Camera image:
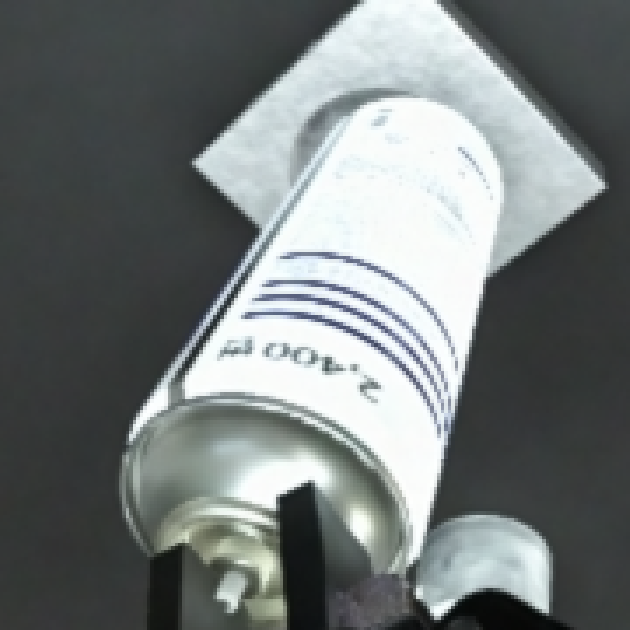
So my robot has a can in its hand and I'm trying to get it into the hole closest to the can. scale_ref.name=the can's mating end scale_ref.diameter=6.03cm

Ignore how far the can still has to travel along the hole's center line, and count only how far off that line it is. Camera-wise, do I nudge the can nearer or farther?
farther

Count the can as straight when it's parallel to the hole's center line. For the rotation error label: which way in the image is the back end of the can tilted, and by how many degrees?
Left, 4°
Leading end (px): [410, 181]
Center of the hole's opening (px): [382, 178]
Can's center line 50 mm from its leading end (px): [381, 248]
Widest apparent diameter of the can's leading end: 179 px
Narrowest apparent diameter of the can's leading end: 162 px
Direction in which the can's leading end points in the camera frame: [0.22, -0.43, 0.87]
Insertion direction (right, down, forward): [0.17, -0.46, 0.87]
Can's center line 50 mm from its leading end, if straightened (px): [391, 253]
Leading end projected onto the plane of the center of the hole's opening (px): [414, 167]
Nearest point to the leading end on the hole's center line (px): [377, 192]
